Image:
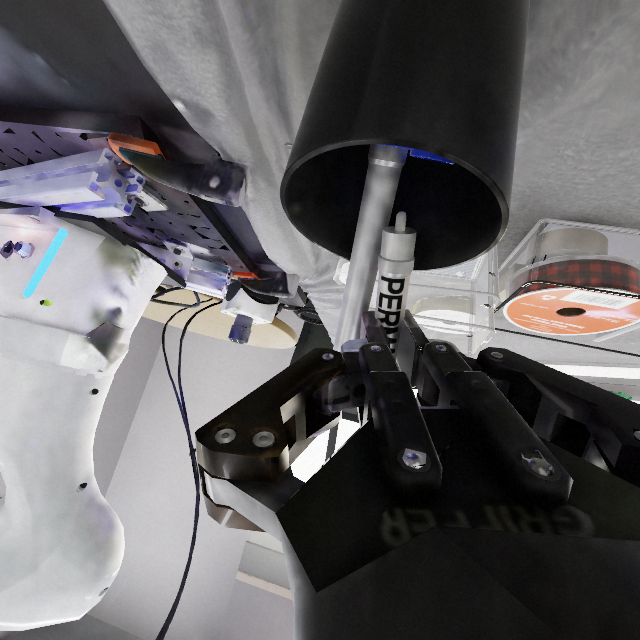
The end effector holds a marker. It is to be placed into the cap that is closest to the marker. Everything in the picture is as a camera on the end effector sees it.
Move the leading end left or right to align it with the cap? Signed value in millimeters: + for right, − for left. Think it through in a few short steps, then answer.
Leading end at (402, 211), cap at (431, 159)
Gap along the axis ≈ 20.3 mm
Pushed straight in, it lands at (417, 156)
Its miss has a component of 14.2 px left
Scale that way ≈ 2.62 px/mm
Offset = 14.2 / 2.62 = 5.4 mm
=> 5.4

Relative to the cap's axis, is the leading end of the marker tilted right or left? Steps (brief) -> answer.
Leading end at (402, 211)
50 mm back along its center line: (388, 320)
If it were straight, that would be at (370, 320)
The difference has a component of 17.3 px right
At about 2.16 px/mm, that's 17.3 / 2.16 = 8.0 mm
Its back end leans asin(8.0 / 50) = 9° that way, so its leading end points left
=> left
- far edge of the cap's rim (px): (430, 160)
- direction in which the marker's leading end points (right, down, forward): [0.01, -0.88, -0.48]
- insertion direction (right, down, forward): [0.18, -0.88, -0.44]
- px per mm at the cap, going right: 2.6
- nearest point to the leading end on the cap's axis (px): (415, 211)
